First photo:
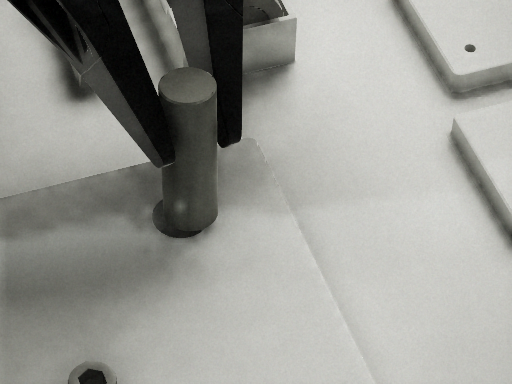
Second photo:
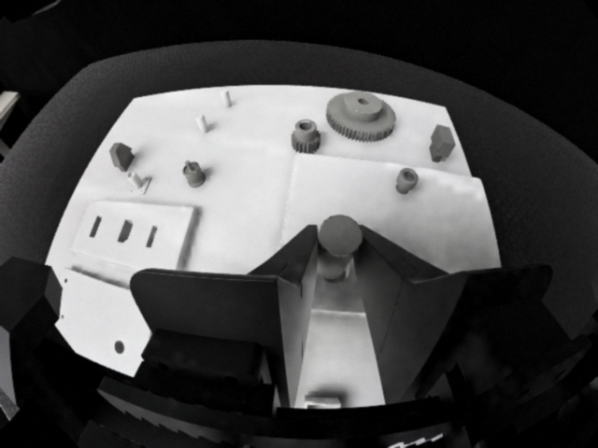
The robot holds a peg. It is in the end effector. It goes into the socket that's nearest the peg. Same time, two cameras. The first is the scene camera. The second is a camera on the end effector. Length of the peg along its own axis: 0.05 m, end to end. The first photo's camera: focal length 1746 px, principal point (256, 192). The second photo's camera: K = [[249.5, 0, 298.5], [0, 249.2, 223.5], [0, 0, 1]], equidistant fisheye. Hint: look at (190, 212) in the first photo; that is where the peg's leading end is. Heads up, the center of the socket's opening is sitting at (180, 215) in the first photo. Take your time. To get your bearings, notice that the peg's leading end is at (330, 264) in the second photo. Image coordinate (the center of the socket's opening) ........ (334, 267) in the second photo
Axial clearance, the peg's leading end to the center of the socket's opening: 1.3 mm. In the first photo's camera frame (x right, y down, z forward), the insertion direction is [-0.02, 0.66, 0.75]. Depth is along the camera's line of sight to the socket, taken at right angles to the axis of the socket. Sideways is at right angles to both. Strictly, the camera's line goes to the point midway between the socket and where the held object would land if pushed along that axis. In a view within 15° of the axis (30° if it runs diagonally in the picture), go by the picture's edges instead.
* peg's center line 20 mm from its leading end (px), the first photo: (189, 163)
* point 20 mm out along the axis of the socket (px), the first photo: (180, 170)
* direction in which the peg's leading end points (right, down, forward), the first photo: [-0.01, 0.72, 0.69]
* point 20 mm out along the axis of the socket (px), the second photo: (339, 255)
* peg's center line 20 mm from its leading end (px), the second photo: (333, 255)
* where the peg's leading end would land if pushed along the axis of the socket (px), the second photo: (329, 265)
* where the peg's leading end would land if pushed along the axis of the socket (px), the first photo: (190, 215)

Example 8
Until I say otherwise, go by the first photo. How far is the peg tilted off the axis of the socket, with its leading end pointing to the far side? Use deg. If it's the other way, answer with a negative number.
-5

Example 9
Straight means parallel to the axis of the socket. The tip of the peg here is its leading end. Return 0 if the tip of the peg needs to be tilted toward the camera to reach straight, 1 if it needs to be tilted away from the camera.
1

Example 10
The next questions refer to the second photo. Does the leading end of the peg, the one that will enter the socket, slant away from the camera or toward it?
away

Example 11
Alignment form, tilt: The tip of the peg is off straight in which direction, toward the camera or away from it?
The tip is off straight by 5° away from the camera.
